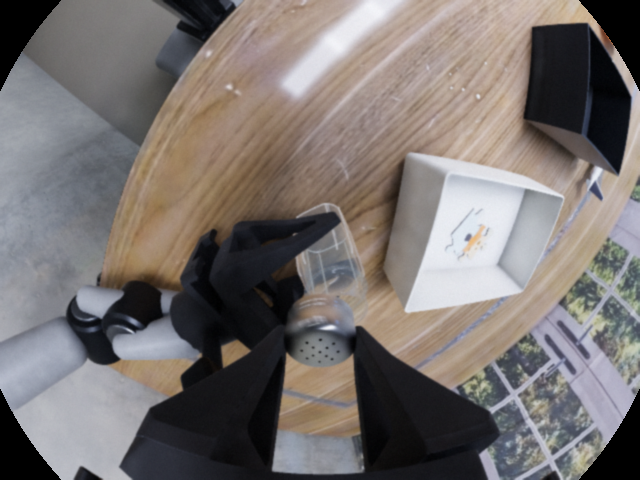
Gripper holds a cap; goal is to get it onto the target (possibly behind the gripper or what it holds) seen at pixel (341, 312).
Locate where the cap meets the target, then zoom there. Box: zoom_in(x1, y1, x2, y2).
zoom_in(190, 240, 360, 410)
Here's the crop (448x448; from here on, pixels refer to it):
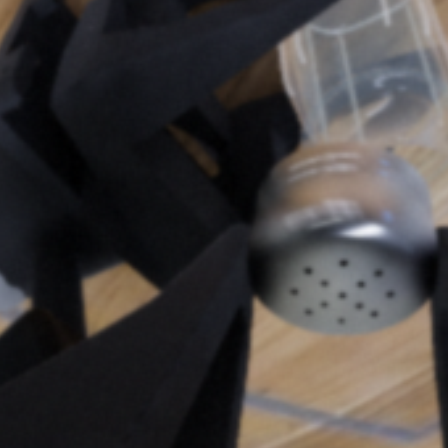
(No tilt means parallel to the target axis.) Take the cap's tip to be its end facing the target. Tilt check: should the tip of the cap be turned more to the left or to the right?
left
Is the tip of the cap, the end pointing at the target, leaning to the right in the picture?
Yes
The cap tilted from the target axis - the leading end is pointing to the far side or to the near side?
Far side
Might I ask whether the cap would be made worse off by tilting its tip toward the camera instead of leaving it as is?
No
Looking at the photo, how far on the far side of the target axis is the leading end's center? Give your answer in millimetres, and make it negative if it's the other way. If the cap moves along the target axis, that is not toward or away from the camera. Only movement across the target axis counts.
-4
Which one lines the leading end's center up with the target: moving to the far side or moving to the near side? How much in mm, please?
Far side, 4 mm
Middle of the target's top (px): [398, 190]
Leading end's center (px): [344, 209]
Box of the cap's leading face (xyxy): [257, 141, 430, 265]
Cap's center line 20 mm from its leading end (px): [342, 289]
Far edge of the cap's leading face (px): [356, 265]
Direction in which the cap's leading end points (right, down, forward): [0.01, -0.43, 0.90]
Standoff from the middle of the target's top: 6 mm
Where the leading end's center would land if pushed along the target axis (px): [341, 188]
